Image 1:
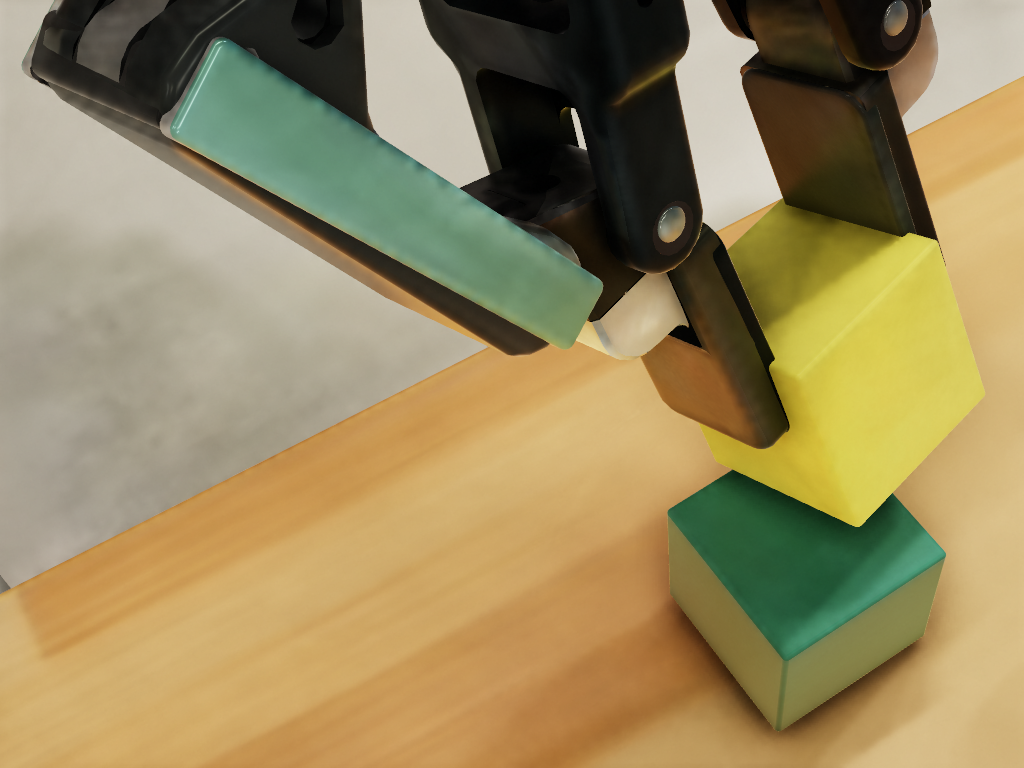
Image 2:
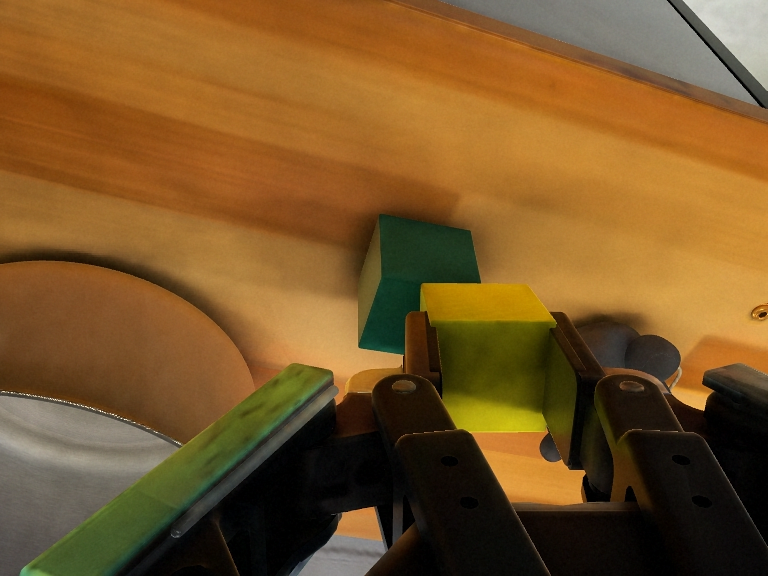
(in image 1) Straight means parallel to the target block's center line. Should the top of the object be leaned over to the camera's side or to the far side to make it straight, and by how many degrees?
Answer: To the camera's side, 14 degrees.
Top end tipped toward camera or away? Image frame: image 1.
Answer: away
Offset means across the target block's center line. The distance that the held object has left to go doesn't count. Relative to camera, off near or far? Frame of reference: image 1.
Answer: Far
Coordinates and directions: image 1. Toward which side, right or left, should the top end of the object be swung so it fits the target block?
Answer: right
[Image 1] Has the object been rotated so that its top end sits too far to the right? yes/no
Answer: no
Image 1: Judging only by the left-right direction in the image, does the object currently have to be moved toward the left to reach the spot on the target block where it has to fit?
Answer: Yes
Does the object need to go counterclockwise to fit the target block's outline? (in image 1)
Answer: No
